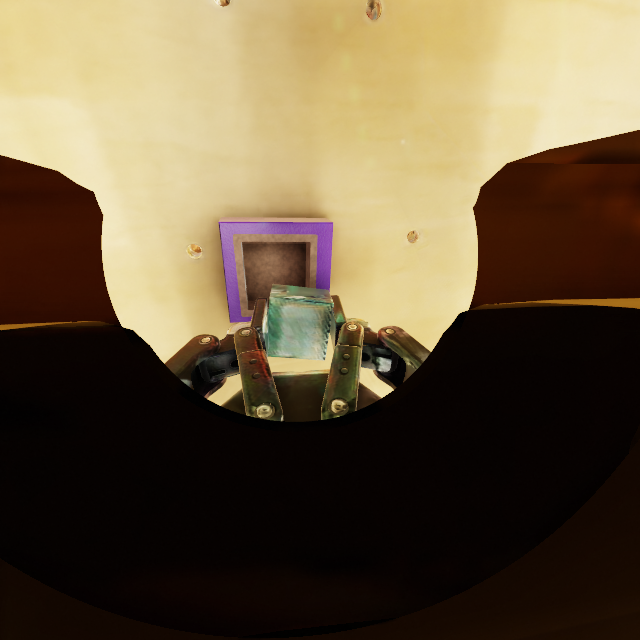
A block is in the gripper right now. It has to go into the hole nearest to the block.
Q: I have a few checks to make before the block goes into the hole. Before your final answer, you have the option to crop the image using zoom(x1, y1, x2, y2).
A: zoom(180, 160, 420, 400)
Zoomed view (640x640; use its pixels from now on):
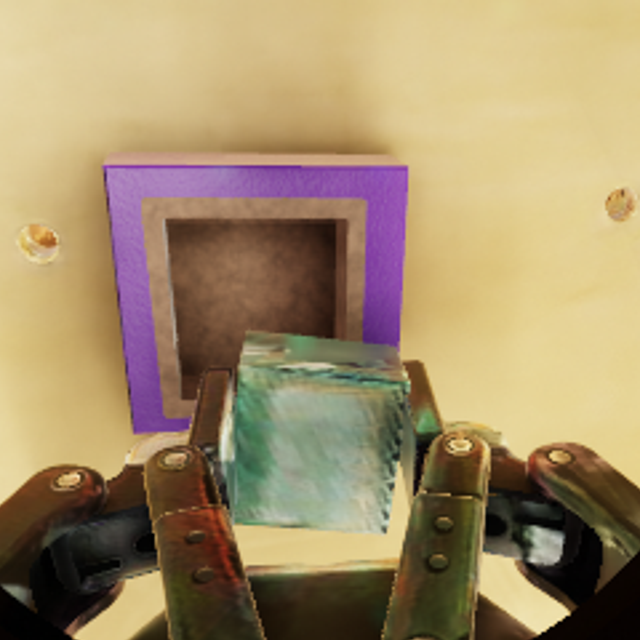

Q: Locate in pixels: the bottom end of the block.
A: (314, 409)

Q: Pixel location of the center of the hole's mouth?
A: (260, 312)

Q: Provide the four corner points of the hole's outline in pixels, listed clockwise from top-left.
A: (162, 218), (348, 217), (344, 392), (177, 401)

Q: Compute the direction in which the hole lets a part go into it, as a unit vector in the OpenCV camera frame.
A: [-0.21, -0.44, 0.87]

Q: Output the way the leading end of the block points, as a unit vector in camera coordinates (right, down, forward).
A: [-0.08, -0.42, 0.90]

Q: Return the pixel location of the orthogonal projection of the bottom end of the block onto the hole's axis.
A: (262, 320)

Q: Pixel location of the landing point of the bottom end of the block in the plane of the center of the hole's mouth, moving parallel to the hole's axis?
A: (311, 399)

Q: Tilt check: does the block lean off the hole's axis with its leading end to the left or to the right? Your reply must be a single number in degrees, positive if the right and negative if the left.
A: 7

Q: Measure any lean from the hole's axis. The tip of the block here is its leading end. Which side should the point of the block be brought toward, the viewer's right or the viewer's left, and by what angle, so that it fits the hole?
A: The viewer's left, 7°

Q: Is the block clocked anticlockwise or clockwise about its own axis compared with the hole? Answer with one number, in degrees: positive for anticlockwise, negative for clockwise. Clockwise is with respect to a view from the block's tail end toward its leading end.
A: -6

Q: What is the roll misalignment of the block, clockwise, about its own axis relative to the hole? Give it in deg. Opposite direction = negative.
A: 6

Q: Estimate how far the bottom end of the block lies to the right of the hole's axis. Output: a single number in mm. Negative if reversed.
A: 6.0

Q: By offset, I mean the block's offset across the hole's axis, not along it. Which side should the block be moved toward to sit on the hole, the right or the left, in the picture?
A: left

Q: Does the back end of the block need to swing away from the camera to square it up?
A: Yes

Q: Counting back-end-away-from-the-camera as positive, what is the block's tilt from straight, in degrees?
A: -4 degrees

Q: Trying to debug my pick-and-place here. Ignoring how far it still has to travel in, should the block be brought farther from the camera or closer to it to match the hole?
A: Closer

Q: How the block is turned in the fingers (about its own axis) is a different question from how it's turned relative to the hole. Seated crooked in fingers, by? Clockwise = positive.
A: +8°
